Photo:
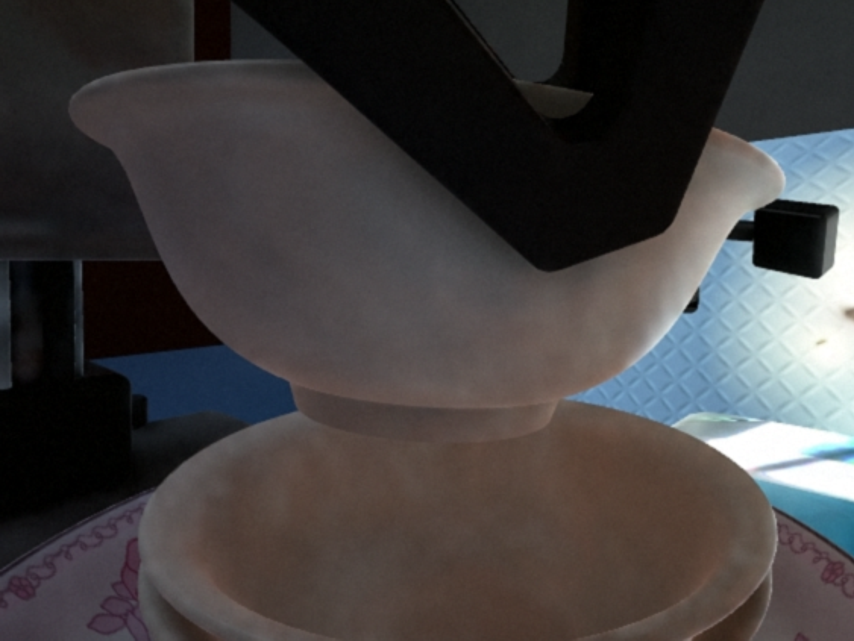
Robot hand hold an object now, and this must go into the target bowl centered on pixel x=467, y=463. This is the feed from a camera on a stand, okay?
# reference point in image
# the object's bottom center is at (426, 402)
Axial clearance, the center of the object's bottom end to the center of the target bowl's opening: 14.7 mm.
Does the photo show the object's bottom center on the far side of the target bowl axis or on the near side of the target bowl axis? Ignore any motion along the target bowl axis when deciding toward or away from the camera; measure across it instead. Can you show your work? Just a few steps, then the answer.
Bottom at (426, 402), target bowl at (467, 463)
Gap along the axis ≈ 14.7 mm
Pushed straight in, it lands at (425, 477)
Its miss has a component of 13.2 px to the near side
Scale that way ≈ 1.93 px/mm
Offset = 13.2 / 1.93 = 6.8 mm
Final answer: near side

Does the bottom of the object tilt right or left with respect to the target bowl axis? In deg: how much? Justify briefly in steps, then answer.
Bottom at (426, 402)
30 mm back along its center line: (439, 247)
If it were straight, that would be at (427, 247)
The difference has a component of 12.3 px right
At about 5.22 px/mm, that's 12.3 / 5.22 = 2.4 mm
Its tail end leans asin(2.4 / 30) = 5° that way, so its bottom points left
Final answer: left, 5°

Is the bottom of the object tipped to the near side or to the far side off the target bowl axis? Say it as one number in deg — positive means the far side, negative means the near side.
-1

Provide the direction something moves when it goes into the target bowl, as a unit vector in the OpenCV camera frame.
[-0.01, 1.00, 0.03]

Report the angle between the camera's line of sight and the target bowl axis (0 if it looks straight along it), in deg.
69°
